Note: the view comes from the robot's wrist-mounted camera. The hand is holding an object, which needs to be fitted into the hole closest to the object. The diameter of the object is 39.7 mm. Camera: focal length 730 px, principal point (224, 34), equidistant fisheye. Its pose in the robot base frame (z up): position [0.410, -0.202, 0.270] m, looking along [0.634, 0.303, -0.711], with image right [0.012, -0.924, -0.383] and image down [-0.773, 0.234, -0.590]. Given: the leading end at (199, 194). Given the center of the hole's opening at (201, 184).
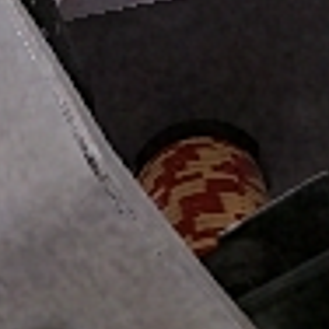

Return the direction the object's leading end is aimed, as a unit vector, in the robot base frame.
[0.85, 0.33, -0.42]

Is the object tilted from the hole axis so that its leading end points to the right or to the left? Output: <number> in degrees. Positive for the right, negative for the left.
-1.4

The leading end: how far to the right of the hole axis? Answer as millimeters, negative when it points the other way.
-0.8

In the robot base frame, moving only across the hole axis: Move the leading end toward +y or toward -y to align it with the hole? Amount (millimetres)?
-y, 0.6 mm

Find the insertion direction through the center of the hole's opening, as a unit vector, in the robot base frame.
[0.82, 0.32, -0.48]

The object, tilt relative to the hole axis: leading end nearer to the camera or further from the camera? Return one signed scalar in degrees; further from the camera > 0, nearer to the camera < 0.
-3.6

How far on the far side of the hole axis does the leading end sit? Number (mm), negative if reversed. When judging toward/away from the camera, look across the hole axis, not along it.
-0.6

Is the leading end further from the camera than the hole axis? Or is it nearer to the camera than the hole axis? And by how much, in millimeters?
nearer, 0.6 mm
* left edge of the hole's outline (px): (130, 194)
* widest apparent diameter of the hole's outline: 142 px
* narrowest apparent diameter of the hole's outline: 124 px
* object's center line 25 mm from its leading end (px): (209, 241)
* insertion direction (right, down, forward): [-0.10, -0.27, 0.96]
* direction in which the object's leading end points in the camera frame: [-0.13, -0.33, 0.93]
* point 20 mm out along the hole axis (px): (206, 216)
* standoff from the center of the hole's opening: 7.4 mm
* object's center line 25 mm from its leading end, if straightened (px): (206, 236)
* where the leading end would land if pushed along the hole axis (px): (198, 183)
